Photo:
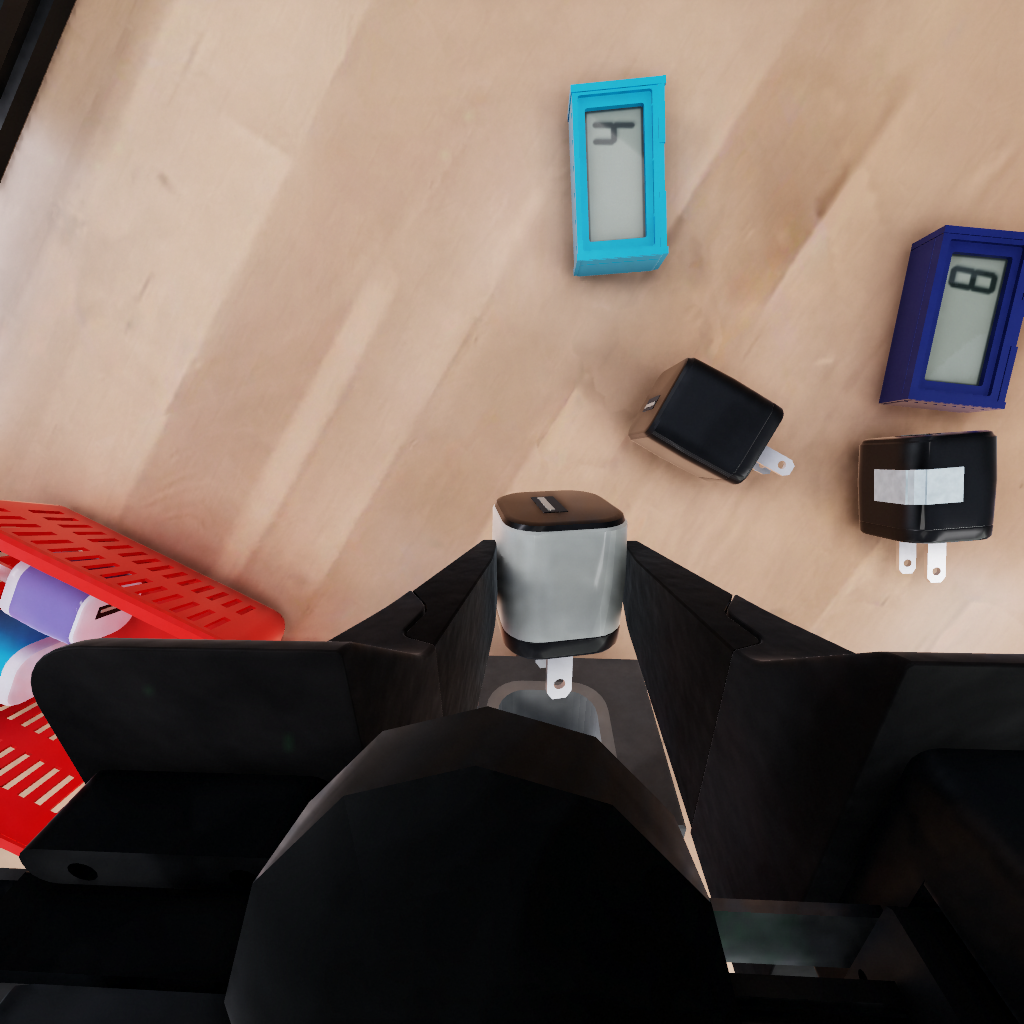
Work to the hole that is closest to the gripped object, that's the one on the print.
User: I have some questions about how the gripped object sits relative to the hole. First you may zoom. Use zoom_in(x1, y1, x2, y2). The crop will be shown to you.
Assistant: zoom_in(370, 430, 870, 930)
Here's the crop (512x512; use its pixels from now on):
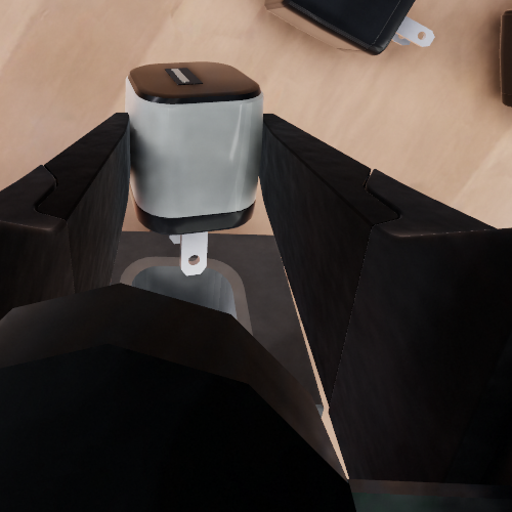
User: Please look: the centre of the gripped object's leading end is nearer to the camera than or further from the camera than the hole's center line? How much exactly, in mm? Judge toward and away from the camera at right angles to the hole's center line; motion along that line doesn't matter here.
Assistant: nearer, 5.5 mm
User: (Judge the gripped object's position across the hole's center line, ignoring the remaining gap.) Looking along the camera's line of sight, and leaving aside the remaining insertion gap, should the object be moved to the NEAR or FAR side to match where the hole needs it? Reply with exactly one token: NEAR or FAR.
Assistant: FAR
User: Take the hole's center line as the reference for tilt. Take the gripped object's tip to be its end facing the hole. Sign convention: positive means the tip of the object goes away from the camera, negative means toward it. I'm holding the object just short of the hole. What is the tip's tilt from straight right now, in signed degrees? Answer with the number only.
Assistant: -10
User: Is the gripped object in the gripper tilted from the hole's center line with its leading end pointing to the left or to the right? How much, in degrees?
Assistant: right, 1°
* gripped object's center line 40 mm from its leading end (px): x=190, y=112
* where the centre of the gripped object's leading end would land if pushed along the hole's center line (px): x=182, y=327
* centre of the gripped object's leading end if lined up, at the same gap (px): x=185, y=240
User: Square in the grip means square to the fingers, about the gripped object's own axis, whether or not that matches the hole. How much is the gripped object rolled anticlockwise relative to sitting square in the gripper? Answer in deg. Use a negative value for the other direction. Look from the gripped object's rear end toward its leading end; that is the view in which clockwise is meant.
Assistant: 13
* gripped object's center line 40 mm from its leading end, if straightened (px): x=192, y=125
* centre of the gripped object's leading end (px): x=186, y=256
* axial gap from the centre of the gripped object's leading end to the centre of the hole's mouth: 28.4 mm
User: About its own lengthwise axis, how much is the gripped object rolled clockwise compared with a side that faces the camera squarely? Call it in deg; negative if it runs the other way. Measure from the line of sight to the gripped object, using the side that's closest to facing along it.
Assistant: -16
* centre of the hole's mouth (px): x=182, y=310
